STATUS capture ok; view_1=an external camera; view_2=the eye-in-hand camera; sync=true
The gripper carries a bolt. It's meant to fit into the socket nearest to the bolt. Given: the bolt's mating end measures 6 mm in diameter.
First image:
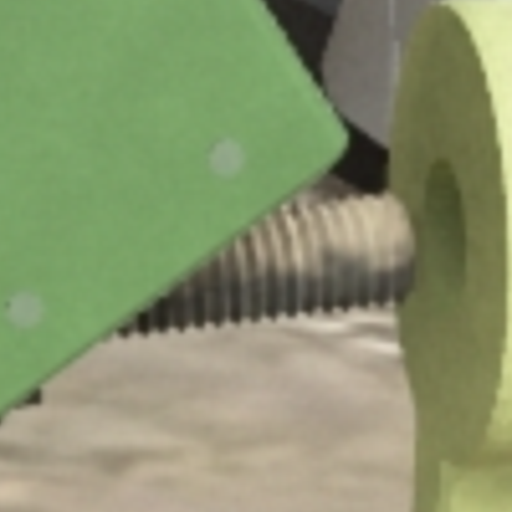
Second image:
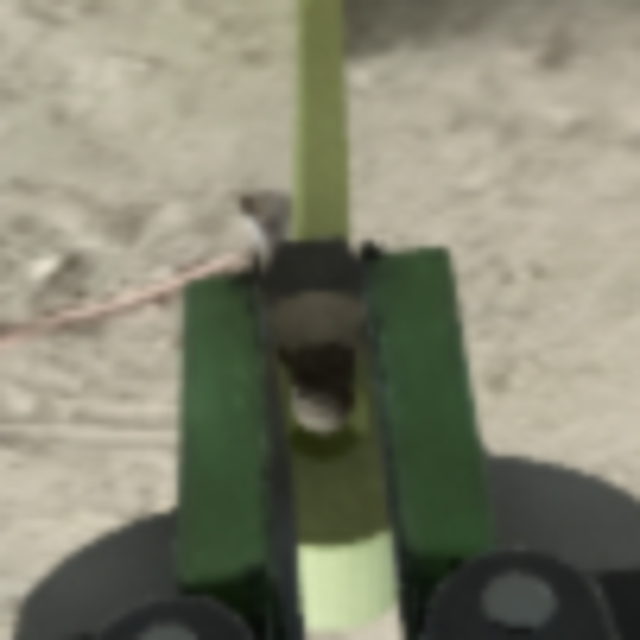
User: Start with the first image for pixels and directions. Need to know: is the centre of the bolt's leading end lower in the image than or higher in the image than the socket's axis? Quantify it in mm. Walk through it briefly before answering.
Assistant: Leading end at (403, 247), socket at (443, 239)
Gap along the axis ≈ 2.2 mm
Pushed straight in, it lands at (443, 246)
Its miss has a component of 6.4 px down in the image
Scale that way ≈ 19.19 px/mm
Offset = 6.4 / 19.19 = 0.3 mm
Answer: 0.3 mm lower
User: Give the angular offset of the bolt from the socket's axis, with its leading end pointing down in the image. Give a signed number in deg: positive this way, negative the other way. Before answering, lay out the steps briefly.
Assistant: Leading end at (403, 247)
10 mm back along its center line: (220, 269)
If it were straight, that would be at (219, 254)
The difference has a component of 15.4 px down in the image
At about 19.61 px/mm, that's 15.4 / 19.61 = 0.8 mm
Its back end leans asin(0.8 / 10) = 5° that way, so its leading end points up in the image
Answer: -5
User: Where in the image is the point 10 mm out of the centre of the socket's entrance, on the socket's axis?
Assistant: (261, 246)
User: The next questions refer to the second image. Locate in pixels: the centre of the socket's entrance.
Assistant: (323, 414)
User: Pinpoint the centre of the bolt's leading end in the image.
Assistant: (323, 403)
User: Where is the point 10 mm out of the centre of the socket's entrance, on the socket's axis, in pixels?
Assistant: (321, 382)
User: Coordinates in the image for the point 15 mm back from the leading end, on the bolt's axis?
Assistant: (318, 339)
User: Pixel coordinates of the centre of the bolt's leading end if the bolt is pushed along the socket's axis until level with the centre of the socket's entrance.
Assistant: (323, 410)
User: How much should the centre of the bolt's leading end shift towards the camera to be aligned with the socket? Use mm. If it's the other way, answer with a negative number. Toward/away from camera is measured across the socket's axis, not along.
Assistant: +0.4
